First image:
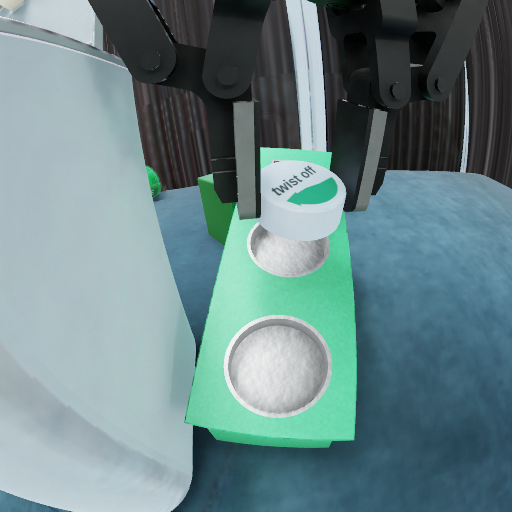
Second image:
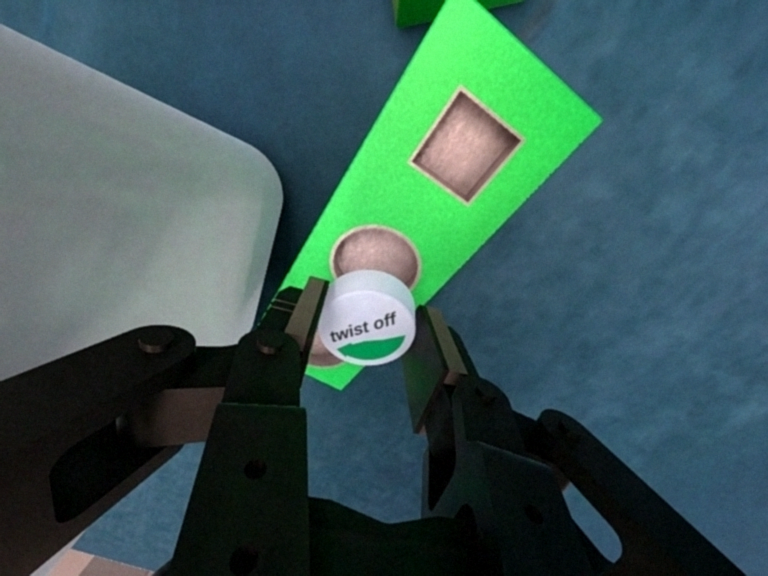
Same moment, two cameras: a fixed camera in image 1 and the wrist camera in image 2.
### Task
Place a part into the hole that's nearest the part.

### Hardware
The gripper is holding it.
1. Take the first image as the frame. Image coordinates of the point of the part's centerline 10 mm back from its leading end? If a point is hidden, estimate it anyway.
(300, 187)
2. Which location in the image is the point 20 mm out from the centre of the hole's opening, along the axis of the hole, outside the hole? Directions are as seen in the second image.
(369, 296)
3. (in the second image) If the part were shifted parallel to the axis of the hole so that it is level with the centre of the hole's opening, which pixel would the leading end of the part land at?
(375, 274)
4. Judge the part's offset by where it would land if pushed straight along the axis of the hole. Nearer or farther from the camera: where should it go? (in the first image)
farther
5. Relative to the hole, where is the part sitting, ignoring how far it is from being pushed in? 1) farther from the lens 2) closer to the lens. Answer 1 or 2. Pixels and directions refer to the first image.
2
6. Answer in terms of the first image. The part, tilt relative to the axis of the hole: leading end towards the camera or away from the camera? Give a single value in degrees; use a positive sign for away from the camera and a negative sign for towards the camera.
-4
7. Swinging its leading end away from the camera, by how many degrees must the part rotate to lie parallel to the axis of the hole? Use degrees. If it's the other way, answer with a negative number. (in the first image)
+4
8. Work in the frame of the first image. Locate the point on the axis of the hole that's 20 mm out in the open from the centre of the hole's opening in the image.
(291, 208)
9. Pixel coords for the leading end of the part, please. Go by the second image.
(368, 309)
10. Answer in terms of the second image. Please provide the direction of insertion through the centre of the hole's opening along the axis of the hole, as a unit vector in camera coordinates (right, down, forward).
[0.09, -0.58, 0.81]
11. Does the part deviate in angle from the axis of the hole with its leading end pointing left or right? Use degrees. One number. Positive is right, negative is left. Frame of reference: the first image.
-3
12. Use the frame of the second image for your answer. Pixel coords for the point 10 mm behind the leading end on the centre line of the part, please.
(367, 327)
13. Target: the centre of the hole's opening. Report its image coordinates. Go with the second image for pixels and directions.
(375, 267)
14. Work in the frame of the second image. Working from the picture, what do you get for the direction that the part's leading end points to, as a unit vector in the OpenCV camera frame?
[0.00, -0.55, 0.83]
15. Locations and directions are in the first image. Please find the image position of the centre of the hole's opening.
(288, 241)
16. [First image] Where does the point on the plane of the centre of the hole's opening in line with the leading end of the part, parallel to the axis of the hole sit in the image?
(293, 247)
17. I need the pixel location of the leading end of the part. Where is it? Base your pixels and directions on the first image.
(297, 209)
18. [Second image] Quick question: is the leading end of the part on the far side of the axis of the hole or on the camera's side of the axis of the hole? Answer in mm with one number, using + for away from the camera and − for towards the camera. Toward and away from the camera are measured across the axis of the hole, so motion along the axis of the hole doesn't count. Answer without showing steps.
+3.6
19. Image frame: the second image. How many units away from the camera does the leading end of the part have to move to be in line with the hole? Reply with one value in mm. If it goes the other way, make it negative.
-3.6
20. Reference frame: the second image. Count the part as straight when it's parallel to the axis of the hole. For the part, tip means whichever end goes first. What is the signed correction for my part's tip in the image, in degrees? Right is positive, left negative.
4°
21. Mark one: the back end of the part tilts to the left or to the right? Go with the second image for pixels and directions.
right
